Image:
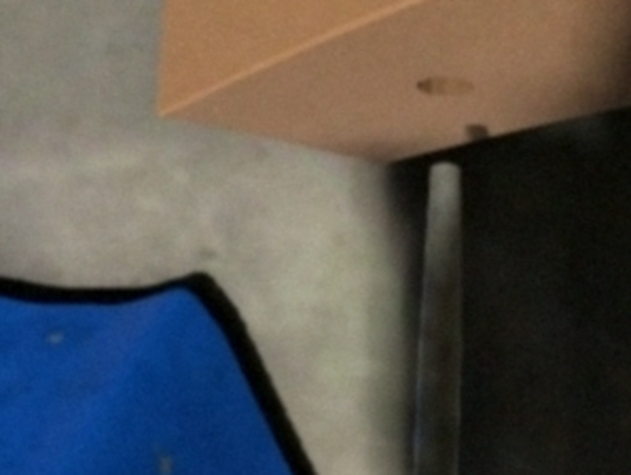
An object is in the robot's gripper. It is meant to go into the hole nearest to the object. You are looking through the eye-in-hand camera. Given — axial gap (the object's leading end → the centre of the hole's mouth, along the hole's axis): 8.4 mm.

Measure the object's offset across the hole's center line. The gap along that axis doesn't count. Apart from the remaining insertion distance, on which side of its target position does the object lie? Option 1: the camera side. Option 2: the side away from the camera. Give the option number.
2
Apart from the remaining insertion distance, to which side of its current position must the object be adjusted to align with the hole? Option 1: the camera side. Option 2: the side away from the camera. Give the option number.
1
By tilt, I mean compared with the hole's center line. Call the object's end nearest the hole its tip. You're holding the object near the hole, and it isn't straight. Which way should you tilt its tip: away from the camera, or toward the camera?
toward
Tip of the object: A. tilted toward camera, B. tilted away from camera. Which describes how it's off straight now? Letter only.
B
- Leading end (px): (445, 168)
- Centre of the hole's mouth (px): (445, 86)
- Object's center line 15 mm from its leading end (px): (441, 306)
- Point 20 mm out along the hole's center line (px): (442, 272)
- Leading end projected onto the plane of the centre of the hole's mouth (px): (446, 94)
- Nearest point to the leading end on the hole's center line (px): (444, 162)
